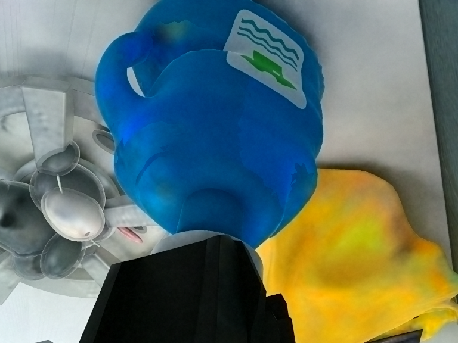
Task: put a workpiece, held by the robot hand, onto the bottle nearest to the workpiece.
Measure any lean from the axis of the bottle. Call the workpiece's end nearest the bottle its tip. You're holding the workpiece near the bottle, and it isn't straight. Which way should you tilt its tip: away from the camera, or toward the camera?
away
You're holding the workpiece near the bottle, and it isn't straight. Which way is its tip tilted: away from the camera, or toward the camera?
toward
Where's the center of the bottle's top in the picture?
(207, 247)
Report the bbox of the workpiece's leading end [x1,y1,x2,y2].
[150, 228, 263, 293]
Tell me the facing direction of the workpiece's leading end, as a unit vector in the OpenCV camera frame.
[0.07, -0.72, 0.69]
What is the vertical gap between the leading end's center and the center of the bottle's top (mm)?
5.2
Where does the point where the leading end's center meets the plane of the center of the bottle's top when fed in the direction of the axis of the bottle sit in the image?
(209, 247)
